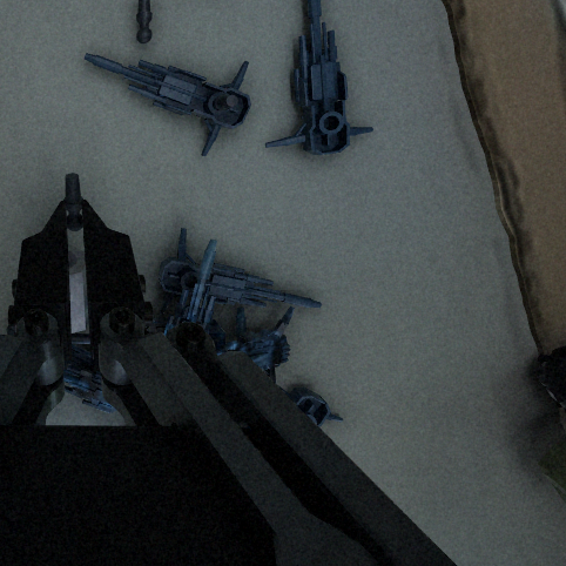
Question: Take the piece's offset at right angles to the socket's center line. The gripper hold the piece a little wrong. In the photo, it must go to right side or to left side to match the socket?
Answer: Left side

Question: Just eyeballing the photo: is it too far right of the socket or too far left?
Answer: It's too far right.

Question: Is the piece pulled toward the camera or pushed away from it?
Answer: pulled

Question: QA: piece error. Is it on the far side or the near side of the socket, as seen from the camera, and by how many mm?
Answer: Near side, 3 mm
